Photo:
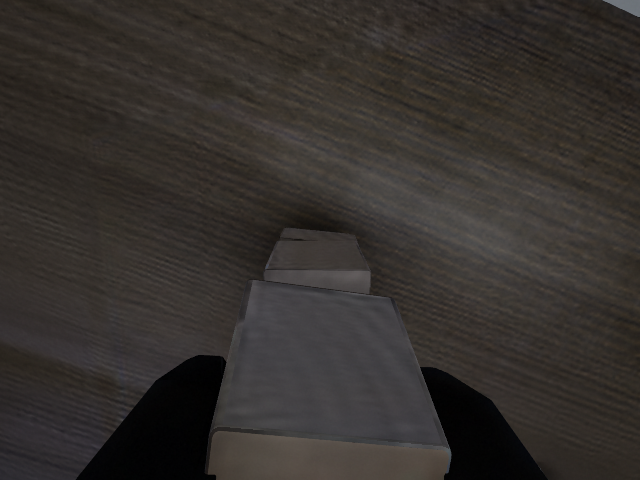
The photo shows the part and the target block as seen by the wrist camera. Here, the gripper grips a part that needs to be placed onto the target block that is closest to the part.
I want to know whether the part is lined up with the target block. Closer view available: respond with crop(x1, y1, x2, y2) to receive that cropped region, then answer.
crop(110, 100, 490, 480)
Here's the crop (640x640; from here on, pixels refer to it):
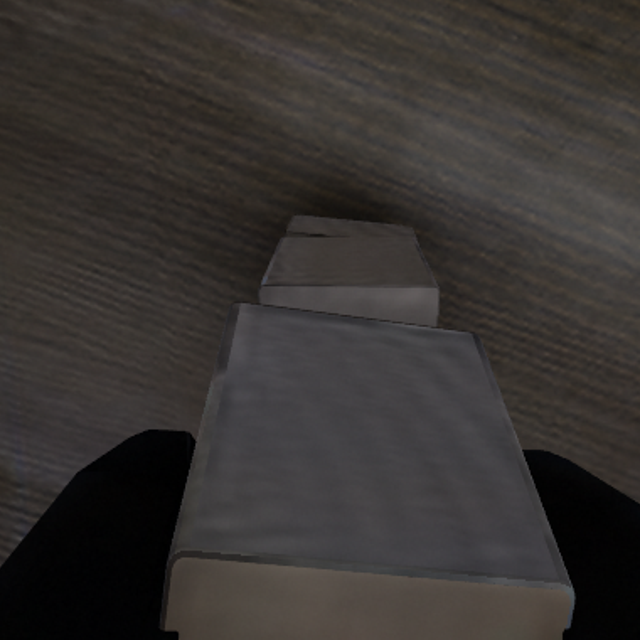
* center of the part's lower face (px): [343, 407]
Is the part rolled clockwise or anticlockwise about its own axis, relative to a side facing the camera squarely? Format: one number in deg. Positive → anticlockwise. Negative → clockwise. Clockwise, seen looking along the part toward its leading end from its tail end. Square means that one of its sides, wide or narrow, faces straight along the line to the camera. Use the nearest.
-5.2
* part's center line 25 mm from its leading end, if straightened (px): [336, 562]
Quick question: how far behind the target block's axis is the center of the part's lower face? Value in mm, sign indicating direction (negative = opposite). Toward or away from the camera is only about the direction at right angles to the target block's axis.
-6.3
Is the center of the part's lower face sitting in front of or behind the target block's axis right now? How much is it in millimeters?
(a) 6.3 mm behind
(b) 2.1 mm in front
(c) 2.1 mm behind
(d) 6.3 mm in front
d
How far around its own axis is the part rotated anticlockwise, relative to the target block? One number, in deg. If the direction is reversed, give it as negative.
-7.0
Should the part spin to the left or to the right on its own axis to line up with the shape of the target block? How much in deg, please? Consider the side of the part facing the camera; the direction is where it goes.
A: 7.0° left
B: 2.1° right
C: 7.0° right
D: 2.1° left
A
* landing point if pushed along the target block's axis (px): [347, 330]
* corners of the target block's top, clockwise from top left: [257, 284], [441, 286], [434, 437], [263, 436]
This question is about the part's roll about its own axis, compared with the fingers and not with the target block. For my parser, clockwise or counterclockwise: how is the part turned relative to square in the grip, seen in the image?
clockwise
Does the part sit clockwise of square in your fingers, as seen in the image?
Yes
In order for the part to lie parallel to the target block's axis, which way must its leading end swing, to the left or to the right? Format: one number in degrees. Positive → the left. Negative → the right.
-0.4
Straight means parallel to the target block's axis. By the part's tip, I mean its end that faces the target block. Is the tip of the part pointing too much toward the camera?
Yes
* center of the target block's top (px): [349, 364]
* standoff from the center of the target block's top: 23.9 mm
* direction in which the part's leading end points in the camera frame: [0.01, -0.44, 0.90]
